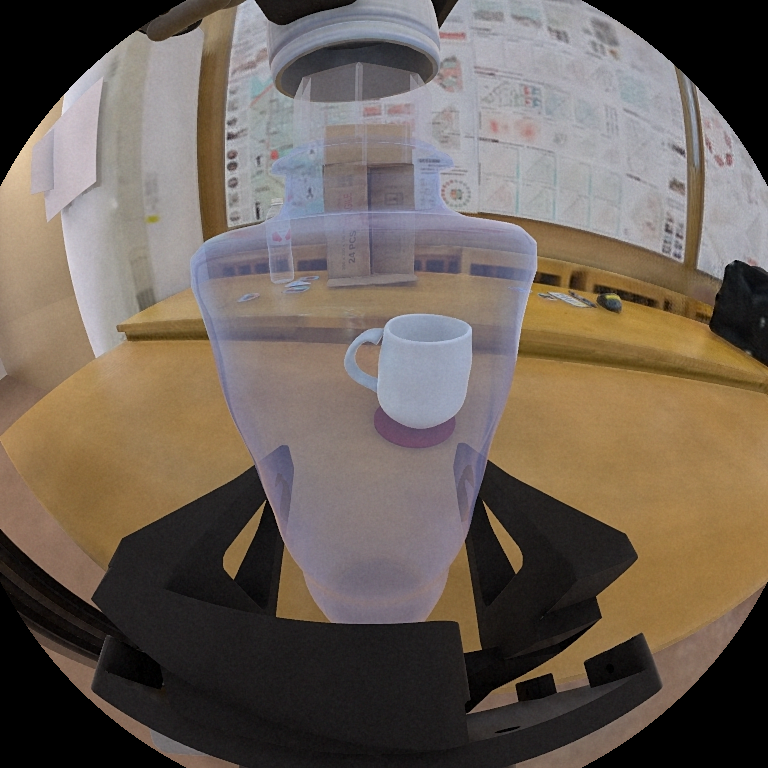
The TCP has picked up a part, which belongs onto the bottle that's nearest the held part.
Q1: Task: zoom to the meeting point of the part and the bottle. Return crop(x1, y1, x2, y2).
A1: crop(220, 0, 540, 320)
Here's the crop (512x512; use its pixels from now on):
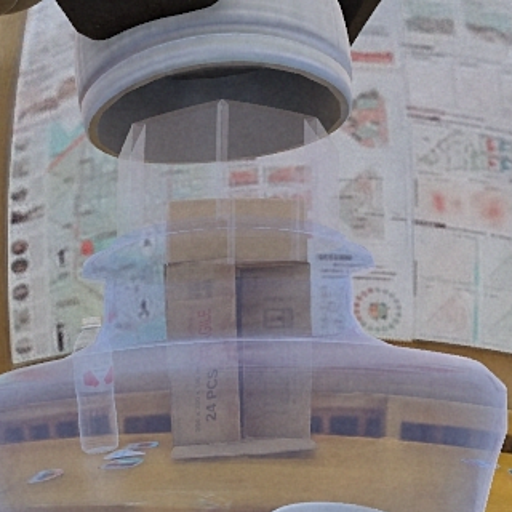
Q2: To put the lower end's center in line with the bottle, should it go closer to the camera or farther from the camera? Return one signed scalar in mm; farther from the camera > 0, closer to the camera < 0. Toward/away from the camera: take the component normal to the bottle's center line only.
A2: 3.1
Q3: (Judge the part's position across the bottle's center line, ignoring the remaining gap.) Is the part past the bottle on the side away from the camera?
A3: No
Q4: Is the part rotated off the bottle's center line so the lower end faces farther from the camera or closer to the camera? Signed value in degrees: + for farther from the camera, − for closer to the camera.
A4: 1.4
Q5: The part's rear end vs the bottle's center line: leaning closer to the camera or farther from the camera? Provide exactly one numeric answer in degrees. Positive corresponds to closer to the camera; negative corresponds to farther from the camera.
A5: 1.4
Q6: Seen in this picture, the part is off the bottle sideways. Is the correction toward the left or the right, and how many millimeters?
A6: Toward the right, 1.1 mm
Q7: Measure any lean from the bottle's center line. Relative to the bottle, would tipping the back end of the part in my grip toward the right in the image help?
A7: Yes
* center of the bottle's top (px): [227, 147]
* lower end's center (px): [218, 122]
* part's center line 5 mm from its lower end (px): [215, 92]
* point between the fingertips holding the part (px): [218, 78]
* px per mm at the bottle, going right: 8.0
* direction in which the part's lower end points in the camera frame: [0.09, 0.83, 0.54]
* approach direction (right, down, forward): [0.00, 0.85, 0.52]
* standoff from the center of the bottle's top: 2.6 mm
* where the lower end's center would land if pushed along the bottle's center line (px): [218, 138]
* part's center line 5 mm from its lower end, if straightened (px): [219, 92]
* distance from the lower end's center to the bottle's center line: 3.3 mm
